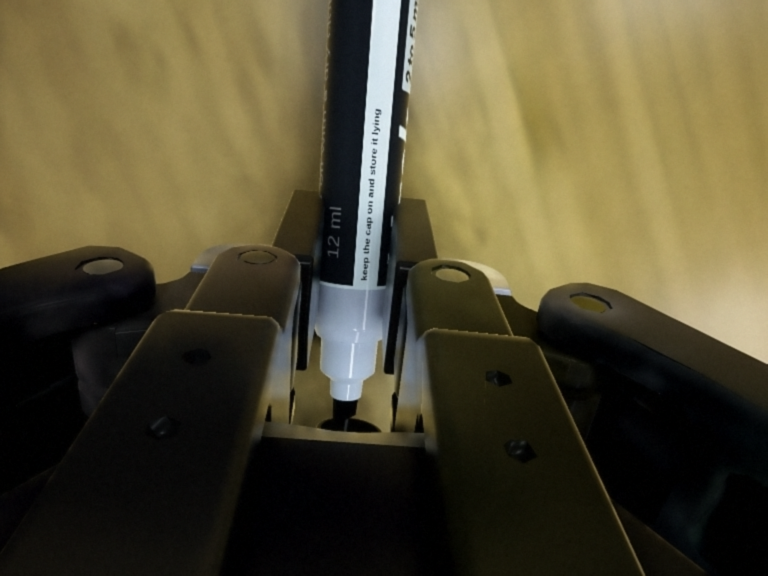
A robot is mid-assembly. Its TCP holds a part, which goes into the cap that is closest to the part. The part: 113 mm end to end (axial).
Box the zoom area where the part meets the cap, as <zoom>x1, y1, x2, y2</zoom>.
<zoom>230, 280, 430, 480</zoom>
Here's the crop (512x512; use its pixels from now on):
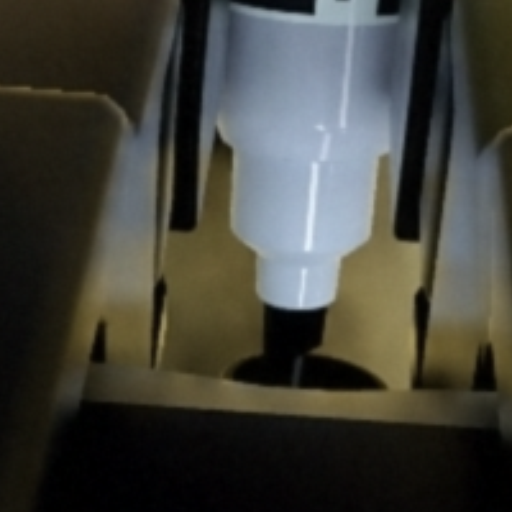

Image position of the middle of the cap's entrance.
(306, 384)

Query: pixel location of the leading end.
(280, 368)

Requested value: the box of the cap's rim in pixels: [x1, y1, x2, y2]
[232, 354, 379, 418]

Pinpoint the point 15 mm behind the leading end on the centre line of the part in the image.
(292, 203)

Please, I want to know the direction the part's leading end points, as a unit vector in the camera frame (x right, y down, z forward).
[-0.08, 0.98, 0.17]

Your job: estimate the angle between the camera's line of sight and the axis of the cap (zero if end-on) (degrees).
66°

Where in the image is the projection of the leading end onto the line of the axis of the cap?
(308, 373)

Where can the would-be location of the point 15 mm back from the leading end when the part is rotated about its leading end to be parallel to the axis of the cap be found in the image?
(302, 204)

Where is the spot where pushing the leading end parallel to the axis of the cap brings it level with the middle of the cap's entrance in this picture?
(279, 379)

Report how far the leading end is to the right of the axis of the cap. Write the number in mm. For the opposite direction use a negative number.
-2.4

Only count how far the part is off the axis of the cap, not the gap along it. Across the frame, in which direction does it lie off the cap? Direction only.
left

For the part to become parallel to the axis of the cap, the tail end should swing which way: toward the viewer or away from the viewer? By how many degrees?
Away, 1°

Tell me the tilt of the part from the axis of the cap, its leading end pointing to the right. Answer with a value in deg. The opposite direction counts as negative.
3
